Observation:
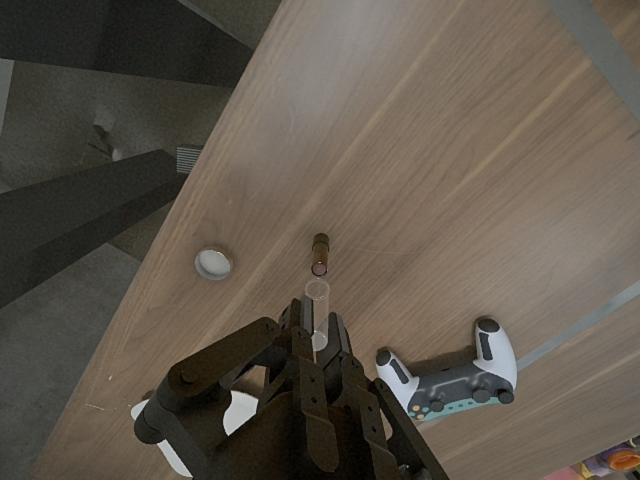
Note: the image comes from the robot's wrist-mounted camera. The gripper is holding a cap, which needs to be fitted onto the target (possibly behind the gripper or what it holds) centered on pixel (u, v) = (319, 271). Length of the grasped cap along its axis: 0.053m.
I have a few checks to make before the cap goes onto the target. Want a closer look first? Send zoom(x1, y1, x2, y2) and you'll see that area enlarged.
zoom(280, 240, 380, 340)
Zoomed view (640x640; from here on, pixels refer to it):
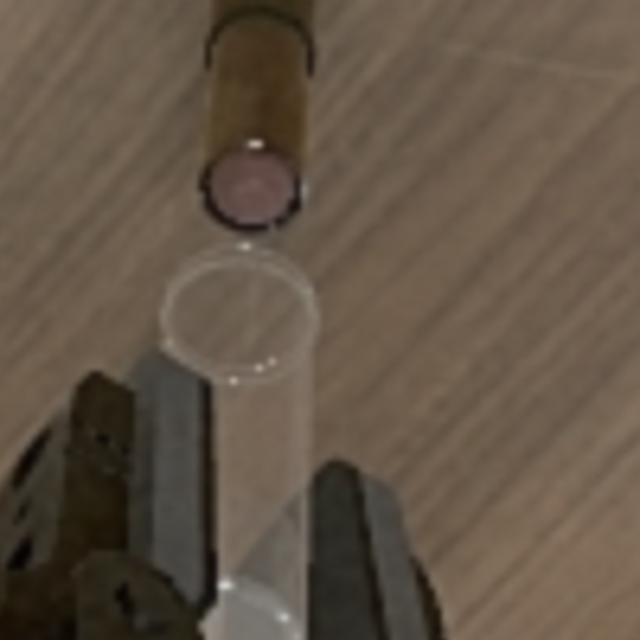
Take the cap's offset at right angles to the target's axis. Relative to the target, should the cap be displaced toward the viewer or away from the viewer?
Away from the viewer
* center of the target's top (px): (250, 202)
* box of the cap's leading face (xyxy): [164, 244, 316, 369]
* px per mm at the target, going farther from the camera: 6.2
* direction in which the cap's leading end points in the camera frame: [0.04, -0.45, 0.89]
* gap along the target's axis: 33.8 mm
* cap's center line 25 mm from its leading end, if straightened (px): (231, 448)
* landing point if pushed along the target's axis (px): (251, 159)
